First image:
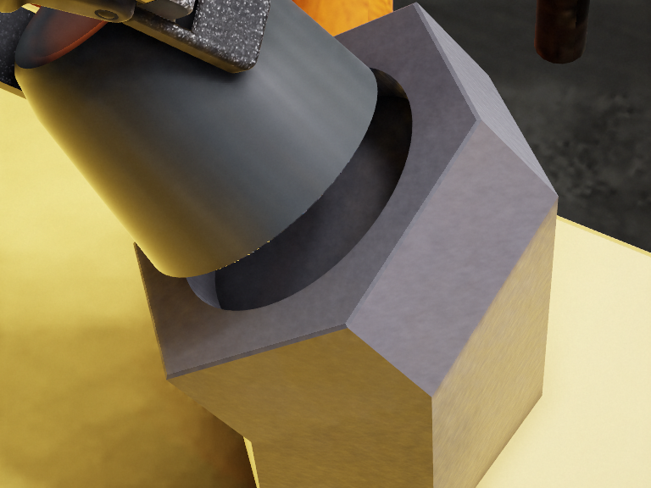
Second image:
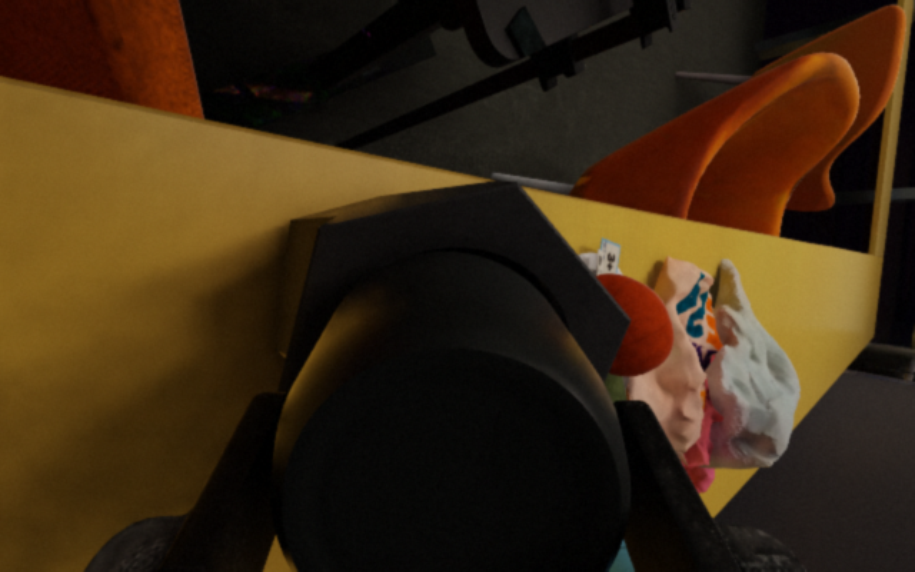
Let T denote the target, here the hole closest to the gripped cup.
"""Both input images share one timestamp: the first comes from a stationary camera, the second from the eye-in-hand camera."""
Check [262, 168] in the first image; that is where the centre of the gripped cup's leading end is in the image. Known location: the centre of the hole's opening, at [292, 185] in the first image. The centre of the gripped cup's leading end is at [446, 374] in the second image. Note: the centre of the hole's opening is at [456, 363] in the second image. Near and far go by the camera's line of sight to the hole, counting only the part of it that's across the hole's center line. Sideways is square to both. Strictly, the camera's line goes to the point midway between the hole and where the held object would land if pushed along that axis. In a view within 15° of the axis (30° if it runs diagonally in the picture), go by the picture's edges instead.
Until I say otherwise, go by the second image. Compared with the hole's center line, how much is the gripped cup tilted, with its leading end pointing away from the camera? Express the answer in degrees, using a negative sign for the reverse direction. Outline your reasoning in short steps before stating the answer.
If it were straight, the gripped cup would be seen about 27° from end-on
It's seen about 18° from end-on
Its rear end leans 27 - 18 = 9° closer to the camera, so its leading end points farther from the camera
So: +9
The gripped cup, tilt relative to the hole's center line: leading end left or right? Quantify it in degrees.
right, 3 deg
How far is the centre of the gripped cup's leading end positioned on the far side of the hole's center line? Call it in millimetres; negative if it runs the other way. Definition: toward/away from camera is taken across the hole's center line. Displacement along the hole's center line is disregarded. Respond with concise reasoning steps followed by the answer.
The second image: leading end at [446, 374], hole at [456, 363]
The first image: leading end at [262, 168], hole at [292, 185]
Let g be the gap along the axis, d the offset away from the second image's camera, and s the offset to the right in the second image
s ≈ -3.9 mm
In the second image it looks 2.9 mm out along the axis: 0.43 g + 0.9 d + 0.03 s = 2.9
In the first image it looks 9.3 mm out along the axis: 0.84 g - 0.36 d - 0.4 s = 9.3
Solving: g = 8.8 mm, d = -0.9 mm
So: -0.9
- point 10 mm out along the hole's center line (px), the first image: [269, 164]
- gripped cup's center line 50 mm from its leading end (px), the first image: [141, 40]
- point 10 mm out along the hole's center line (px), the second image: [459, 376]
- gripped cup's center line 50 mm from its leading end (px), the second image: [447, 450]
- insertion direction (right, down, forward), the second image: [-0.10, -0.25, 0.96]
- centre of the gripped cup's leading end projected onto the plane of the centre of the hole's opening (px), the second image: [444, 363]
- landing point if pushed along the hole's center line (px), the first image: [283, 186]
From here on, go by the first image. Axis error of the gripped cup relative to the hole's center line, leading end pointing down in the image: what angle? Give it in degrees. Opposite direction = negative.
+5
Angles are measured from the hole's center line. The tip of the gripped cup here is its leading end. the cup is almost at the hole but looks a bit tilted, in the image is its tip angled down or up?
its tip is angled down.
